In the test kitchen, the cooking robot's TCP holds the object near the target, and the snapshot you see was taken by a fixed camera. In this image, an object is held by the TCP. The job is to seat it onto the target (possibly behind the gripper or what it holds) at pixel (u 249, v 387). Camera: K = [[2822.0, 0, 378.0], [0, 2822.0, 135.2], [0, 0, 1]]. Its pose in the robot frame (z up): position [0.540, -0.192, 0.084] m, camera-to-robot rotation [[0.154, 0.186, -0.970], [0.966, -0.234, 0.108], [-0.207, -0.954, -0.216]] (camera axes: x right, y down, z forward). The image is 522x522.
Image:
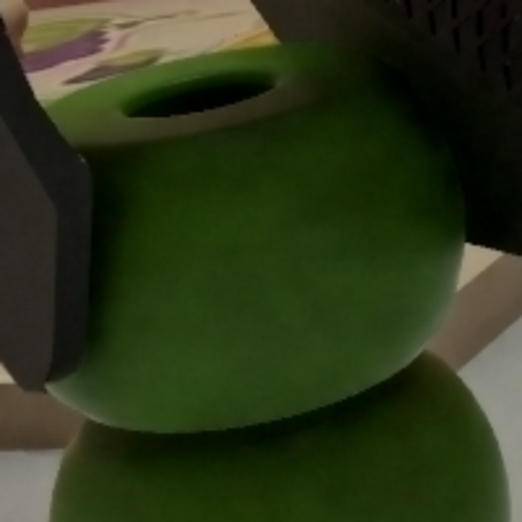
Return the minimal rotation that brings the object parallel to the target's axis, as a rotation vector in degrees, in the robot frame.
[1, -2, 0]
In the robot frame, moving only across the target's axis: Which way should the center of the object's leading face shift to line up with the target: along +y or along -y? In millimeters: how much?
1 mm -y
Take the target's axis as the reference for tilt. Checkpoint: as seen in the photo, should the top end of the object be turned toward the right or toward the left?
left
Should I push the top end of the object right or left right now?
Left
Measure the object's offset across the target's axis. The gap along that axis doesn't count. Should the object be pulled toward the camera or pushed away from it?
pushed
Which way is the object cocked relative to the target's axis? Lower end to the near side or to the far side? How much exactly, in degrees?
2° to the far side
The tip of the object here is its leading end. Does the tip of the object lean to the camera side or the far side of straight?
It leans to the far side, by 2°.
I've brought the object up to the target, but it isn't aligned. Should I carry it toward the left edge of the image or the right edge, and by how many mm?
The left edge, 1 mm
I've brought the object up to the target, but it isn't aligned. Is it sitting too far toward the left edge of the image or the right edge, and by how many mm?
The right edge, 1 mm
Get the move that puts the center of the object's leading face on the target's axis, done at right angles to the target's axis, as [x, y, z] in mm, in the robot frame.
[-2.0, -0.5, 0.0]
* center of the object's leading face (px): (254, 366)
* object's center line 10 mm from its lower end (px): (225, 222)
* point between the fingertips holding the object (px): (230, 319)
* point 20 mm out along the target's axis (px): (182, 99)
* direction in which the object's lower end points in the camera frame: [0.18, 0.95, 0.25]
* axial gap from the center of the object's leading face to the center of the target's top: 2 mm
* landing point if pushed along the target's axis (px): (260, 393)
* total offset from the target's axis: 2 mm
